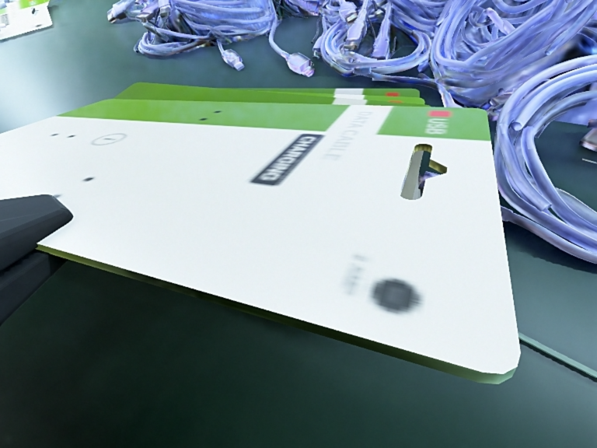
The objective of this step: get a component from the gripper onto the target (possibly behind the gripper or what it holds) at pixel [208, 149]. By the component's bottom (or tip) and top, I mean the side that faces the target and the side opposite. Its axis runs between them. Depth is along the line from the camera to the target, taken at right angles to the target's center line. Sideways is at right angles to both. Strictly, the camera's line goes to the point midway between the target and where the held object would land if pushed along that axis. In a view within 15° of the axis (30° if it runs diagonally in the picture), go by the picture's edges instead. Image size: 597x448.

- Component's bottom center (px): [179, 151]
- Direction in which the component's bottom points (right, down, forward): [0.08, 0.81, 0.58]
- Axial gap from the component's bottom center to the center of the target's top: 19.7 mm
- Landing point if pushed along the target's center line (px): [201, 193]

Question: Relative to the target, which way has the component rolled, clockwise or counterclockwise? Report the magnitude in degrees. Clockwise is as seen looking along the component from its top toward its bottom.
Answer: 0.9° counterclockwise

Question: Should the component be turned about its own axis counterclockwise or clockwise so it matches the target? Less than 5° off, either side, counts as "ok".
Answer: ok

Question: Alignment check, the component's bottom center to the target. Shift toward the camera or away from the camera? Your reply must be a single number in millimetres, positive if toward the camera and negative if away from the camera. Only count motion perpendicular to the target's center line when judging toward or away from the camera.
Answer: -27.1

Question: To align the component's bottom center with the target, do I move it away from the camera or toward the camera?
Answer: Away

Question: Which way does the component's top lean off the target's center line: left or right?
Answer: Right

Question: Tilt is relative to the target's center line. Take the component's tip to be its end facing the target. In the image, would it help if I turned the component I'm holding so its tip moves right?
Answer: Yes

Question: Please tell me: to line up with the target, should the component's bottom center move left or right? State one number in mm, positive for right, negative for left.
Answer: 10.0

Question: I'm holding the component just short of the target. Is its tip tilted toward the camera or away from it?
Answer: Toward the camera.
